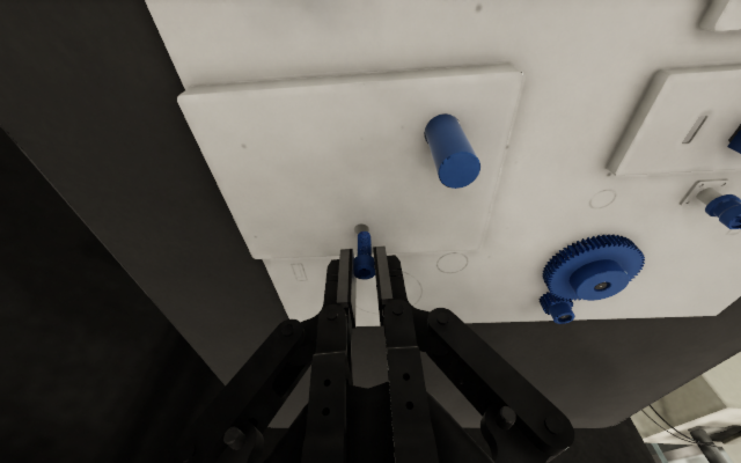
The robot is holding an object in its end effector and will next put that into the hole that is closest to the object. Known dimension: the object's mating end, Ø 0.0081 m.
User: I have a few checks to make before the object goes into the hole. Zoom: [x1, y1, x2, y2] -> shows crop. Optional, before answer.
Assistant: [310, 180, 430, 300]
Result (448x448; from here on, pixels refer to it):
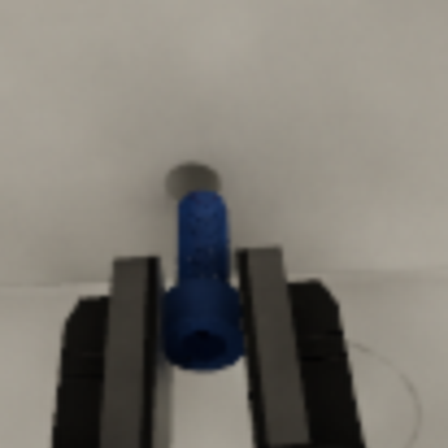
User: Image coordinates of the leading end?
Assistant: (202, 208)
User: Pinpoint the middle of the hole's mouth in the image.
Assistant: (192, 184)
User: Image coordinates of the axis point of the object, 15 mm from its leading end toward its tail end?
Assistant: (202, 278)
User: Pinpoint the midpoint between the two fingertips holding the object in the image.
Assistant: (203, 328)
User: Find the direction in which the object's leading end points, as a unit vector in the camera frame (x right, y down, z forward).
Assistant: [-0.02, -0.70, 0.72]
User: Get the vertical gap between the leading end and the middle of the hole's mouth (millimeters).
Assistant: 3.4
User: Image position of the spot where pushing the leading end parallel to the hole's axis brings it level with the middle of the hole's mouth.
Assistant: (203, 194)
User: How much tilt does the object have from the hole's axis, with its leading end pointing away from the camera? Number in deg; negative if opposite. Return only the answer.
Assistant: -2
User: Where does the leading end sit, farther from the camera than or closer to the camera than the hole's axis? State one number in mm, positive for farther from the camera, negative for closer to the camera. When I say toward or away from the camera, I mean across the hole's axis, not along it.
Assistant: +2.1
